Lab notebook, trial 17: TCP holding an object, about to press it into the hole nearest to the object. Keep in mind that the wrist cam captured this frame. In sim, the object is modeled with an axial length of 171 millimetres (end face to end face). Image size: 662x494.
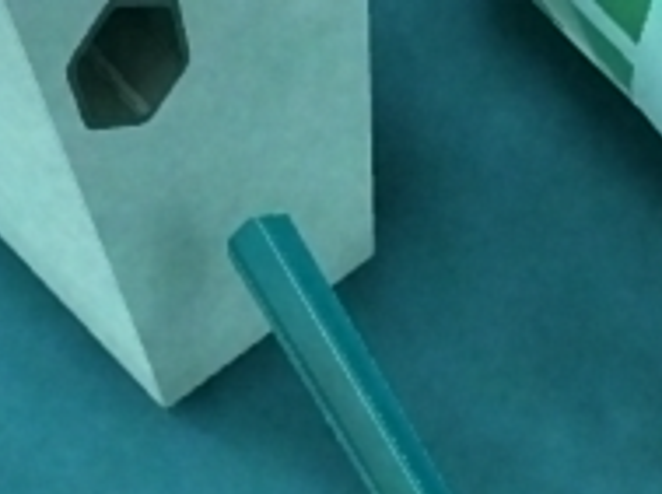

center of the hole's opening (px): (130, 64)
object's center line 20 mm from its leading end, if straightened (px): (408, 407)
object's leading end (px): (255, 230)
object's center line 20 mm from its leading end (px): (378, 439)
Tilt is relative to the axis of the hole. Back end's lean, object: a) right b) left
b
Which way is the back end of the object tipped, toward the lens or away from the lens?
Away from the lens
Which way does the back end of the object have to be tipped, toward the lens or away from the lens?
Toward the lens
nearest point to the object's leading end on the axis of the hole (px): (222, 171)
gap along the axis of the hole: 9.9 mm
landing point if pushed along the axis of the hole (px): (173, 136)
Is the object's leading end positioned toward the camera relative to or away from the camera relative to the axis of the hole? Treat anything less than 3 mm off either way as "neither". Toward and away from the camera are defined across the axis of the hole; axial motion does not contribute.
away
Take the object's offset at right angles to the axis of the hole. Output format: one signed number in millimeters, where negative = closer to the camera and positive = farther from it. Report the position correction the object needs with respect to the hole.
-9.7
